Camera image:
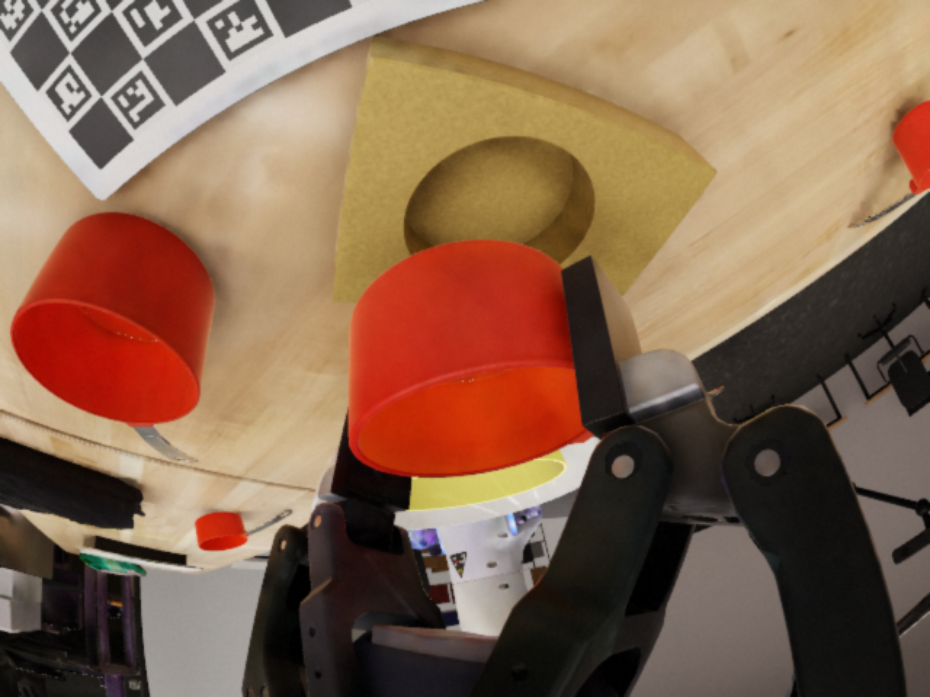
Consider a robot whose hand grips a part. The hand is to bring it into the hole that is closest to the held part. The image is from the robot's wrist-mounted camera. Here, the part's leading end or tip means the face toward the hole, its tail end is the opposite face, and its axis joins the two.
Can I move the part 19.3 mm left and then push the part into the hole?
Not yet. That move goes the wrong way. Move the part 19.3 mm right. Then push it straight in.
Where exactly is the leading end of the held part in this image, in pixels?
(464, 321)
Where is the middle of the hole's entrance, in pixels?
(503, 224)
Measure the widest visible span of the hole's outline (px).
196
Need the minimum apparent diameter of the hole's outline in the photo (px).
148
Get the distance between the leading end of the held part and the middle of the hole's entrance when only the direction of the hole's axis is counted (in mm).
32.8
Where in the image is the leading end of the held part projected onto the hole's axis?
(532, 299)
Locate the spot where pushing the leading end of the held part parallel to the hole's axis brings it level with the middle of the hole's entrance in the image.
(446, 242)
